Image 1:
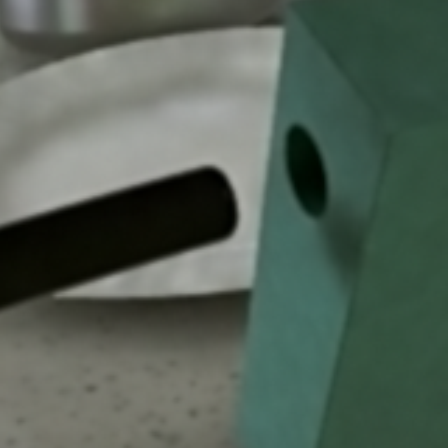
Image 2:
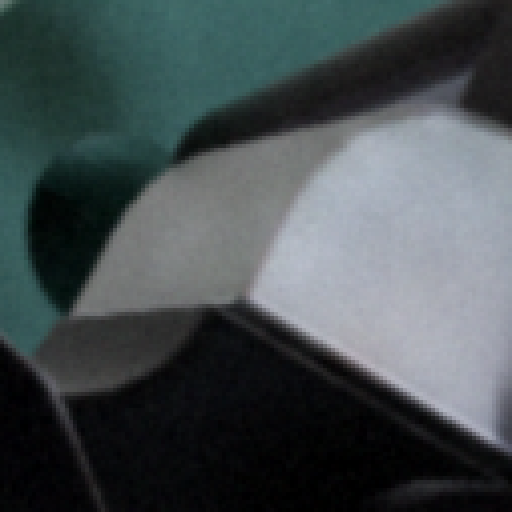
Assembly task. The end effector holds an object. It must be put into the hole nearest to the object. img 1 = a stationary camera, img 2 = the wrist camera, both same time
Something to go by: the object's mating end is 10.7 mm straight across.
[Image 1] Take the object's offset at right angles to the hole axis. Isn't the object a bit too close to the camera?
No
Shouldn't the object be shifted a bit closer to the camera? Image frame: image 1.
Yes
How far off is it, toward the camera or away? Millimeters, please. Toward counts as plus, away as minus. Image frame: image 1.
-2.1 mm
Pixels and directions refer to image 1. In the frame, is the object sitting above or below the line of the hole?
Below
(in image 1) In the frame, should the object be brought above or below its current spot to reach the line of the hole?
Above
